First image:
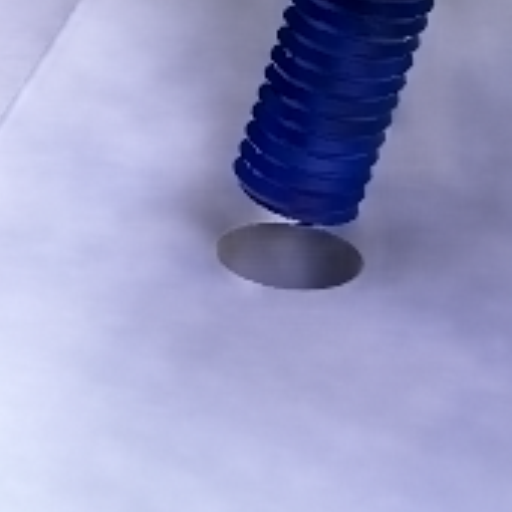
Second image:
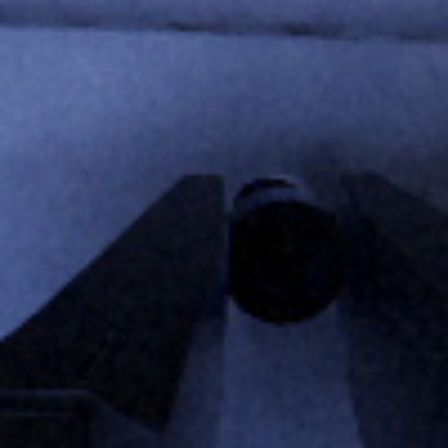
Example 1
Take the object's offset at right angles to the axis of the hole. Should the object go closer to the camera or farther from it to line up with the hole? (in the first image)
Farther

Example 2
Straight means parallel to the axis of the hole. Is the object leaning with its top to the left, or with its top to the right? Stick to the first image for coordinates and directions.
Top to the right

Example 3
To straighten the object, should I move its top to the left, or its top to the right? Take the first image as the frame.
Top to the left
